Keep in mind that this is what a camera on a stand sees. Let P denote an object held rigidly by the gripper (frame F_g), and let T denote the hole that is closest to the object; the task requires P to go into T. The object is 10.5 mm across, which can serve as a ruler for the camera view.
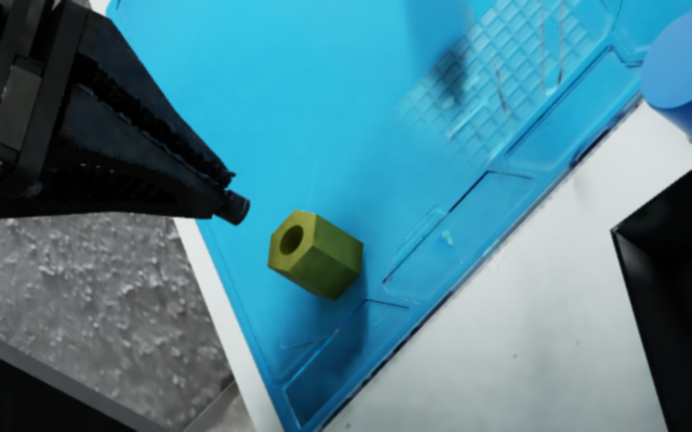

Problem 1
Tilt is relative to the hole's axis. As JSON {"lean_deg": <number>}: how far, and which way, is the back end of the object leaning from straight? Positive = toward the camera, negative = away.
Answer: {"lean_deg": -10}

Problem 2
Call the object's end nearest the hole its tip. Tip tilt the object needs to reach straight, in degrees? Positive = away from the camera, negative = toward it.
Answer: +10°

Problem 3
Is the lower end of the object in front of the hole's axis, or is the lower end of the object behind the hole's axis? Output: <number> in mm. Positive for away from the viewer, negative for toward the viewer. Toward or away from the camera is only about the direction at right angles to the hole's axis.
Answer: -5.4

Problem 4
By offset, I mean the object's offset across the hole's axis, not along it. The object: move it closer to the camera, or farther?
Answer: Farther

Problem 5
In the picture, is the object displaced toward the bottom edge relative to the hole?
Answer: Yes

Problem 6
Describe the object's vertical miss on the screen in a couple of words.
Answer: Too far down

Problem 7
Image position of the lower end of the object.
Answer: (241, 212)

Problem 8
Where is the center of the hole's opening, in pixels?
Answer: (291, 240)

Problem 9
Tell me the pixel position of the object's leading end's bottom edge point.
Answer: (234, 225)

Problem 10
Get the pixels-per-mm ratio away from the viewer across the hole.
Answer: 1.5

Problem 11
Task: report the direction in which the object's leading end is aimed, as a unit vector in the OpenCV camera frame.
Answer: [0.80, 0.44, 0.42]

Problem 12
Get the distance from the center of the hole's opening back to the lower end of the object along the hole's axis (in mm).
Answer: 27.9

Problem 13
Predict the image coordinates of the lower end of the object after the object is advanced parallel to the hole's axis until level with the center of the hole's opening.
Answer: (297, 246)

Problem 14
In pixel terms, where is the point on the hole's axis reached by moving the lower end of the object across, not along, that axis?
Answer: (236, 205)
